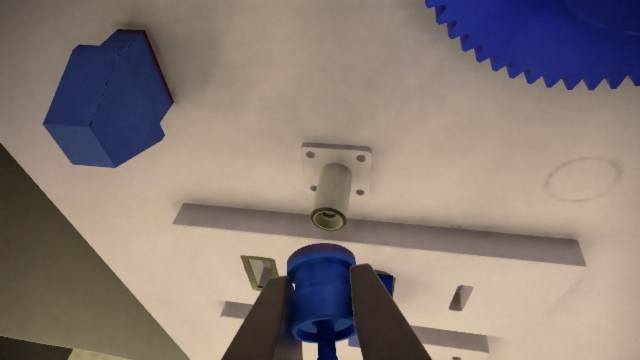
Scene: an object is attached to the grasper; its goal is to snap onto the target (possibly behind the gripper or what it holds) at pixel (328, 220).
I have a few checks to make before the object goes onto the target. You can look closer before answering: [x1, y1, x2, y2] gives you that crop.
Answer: [150, 100, 410, 360]
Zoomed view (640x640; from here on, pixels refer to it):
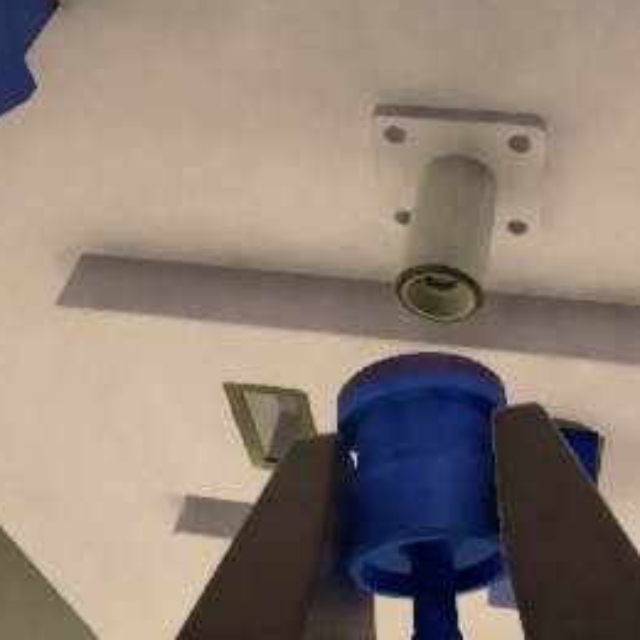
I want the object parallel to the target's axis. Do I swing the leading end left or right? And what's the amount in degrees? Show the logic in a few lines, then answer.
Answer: Leading end at (420, 393)
10 mm back along its center line: (428, 504)
If it were straight, that would be at (401, 502)
The difference has a component of 27.3 px right
At about 12.53 px/mm, that's 27.3 / 12.53 = 2.2 mm
Its back end leans asin(2.2 / 10) = 13° that way, so its leading end points left
Final answer: 13° right
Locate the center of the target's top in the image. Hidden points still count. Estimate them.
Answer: (438, 297)
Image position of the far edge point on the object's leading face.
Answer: (413, 434)
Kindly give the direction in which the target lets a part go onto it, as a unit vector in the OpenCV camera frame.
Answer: [0.16, -0.72, 0.67]
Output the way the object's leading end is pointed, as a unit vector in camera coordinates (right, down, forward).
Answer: [-0.06, -0.75, 0.66]
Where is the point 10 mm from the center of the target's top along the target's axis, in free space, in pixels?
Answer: (421, 389)
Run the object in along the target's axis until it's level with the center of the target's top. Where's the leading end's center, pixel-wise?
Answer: (437, 301)
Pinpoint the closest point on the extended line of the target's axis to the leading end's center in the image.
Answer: (421, 390)
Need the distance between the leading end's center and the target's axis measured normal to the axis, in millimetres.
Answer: 0.6
